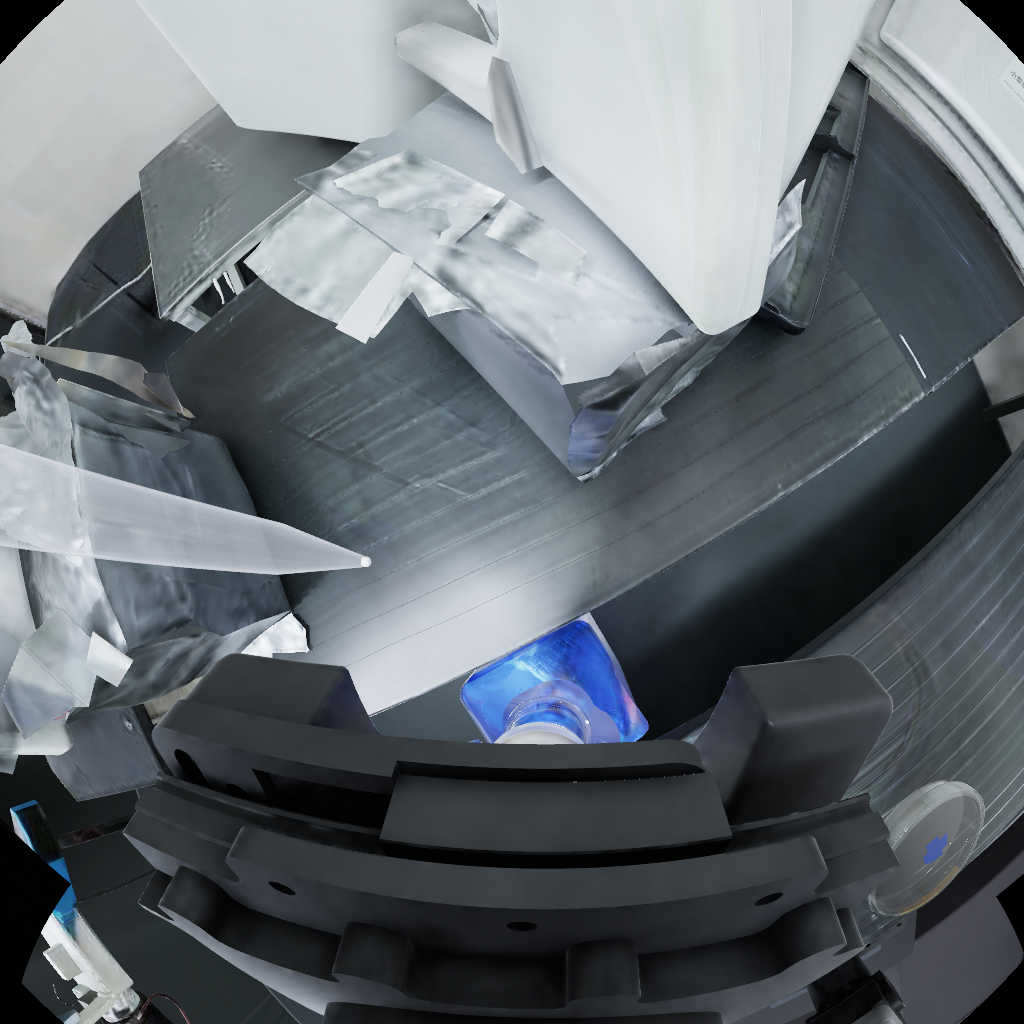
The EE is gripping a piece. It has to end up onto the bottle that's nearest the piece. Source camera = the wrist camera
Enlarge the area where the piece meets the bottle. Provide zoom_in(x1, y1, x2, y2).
zoom_in(460, 670, 640, 850)
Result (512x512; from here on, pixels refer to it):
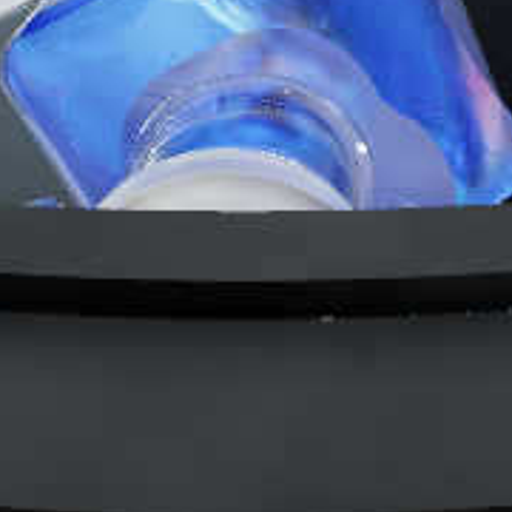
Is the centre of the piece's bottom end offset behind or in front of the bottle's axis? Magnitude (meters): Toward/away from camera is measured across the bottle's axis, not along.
behind, 0.0002 m
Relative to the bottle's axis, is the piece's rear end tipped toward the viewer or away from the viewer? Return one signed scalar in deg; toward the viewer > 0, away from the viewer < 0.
17
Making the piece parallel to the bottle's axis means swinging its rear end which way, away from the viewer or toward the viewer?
away
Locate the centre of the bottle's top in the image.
(232, 252)
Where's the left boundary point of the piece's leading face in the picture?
(66, 275)
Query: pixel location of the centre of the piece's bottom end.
(223, 299)
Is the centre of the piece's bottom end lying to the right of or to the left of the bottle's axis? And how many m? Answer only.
left, 0.0002 m
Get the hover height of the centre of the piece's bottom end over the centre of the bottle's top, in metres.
0.0143 m
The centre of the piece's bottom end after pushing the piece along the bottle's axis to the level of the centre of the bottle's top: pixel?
(230, 253)
